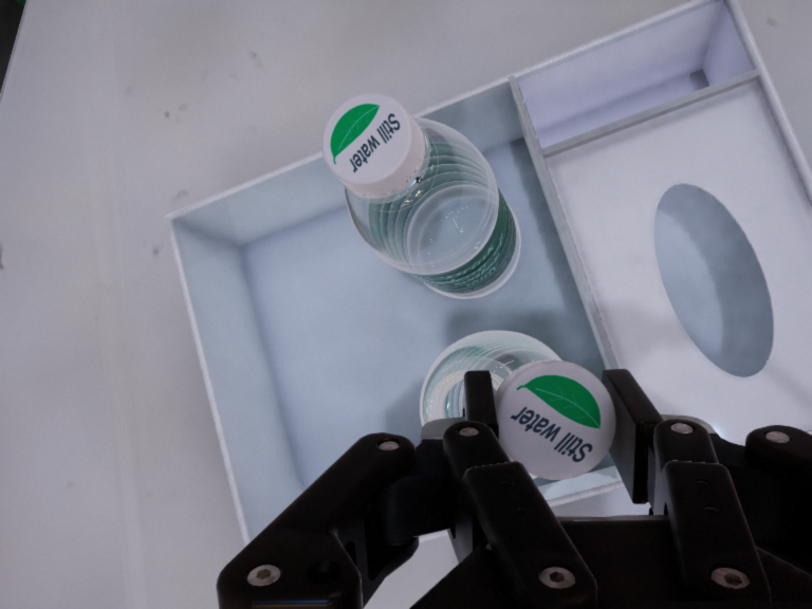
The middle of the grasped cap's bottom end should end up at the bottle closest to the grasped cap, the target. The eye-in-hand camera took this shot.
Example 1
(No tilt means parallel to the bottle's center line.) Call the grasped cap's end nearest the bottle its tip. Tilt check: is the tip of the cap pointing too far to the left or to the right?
left
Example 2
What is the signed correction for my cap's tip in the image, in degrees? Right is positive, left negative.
12°
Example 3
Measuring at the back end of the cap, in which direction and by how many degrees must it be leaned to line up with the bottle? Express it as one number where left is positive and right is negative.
+12°
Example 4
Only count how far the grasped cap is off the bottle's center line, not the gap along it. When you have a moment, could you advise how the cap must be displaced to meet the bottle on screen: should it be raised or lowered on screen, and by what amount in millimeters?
Raised, 1 mm
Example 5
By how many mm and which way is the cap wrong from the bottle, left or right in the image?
24 mm right
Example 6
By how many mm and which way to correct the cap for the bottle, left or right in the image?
24 mm left
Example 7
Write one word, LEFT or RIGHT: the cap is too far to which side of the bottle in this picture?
RIGHT
